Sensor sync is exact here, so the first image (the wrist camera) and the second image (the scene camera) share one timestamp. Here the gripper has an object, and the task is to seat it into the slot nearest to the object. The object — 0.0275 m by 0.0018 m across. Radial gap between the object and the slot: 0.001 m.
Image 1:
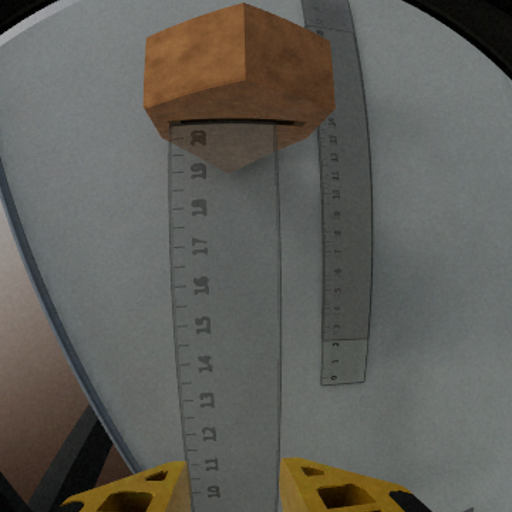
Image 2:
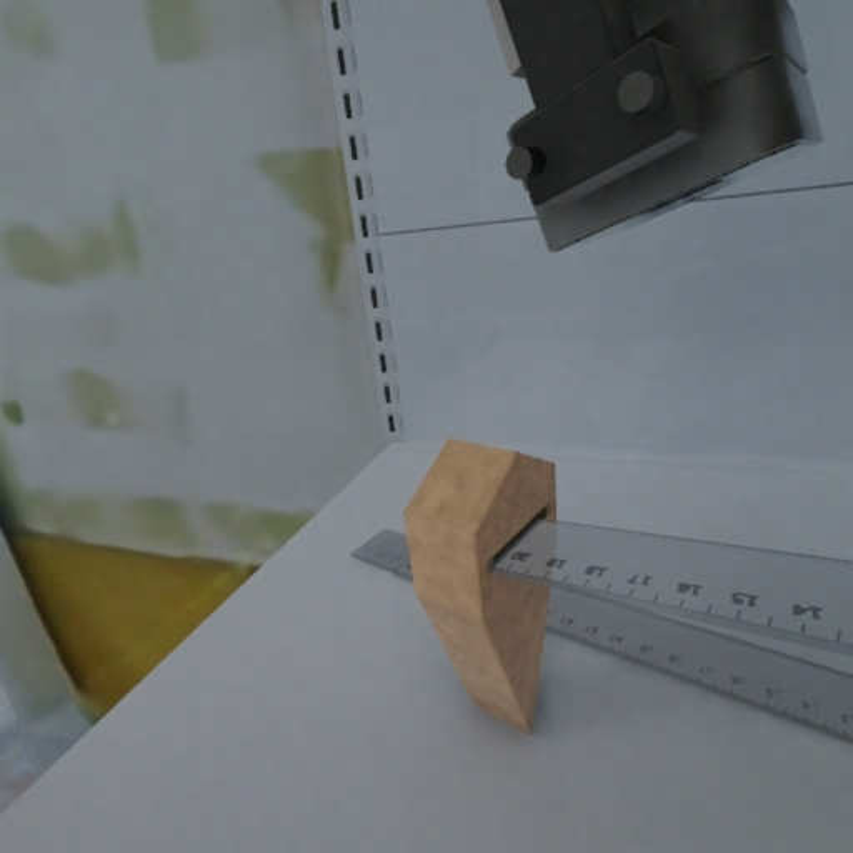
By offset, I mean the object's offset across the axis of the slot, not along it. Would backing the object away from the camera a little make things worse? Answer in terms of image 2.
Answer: No
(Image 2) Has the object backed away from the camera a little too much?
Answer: No
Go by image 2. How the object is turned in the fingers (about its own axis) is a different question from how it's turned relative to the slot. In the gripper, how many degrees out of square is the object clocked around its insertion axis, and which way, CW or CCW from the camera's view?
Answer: 2° CW
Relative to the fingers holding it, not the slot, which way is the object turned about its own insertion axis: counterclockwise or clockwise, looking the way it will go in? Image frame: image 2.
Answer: Clockwise
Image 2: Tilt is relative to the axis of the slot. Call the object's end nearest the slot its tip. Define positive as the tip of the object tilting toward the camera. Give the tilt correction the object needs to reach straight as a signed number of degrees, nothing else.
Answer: 5
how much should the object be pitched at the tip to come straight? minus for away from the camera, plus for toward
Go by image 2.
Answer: +5°
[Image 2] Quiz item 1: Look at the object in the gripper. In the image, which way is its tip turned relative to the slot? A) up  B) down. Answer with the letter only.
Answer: B
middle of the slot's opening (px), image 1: (237, 120)
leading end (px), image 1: (222, 122)
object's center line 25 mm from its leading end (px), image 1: (224, 207)
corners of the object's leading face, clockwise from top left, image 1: (169, 124), (275, 122), (274, 124), (169, 126)
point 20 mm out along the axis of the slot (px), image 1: (238, 189)
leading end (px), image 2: (515, 544)
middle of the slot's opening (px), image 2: (521, 535)
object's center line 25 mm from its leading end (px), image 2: (606, 560)
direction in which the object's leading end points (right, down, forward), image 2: [-0.76, -0.01, 0.65]
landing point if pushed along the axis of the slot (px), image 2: (514, 544)
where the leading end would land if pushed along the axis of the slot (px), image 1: (222, 121)
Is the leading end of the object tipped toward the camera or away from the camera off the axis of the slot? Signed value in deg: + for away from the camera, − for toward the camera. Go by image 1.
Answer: 8
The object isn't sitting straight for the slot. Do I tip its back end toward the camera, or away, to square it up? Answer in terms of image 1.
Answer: Away
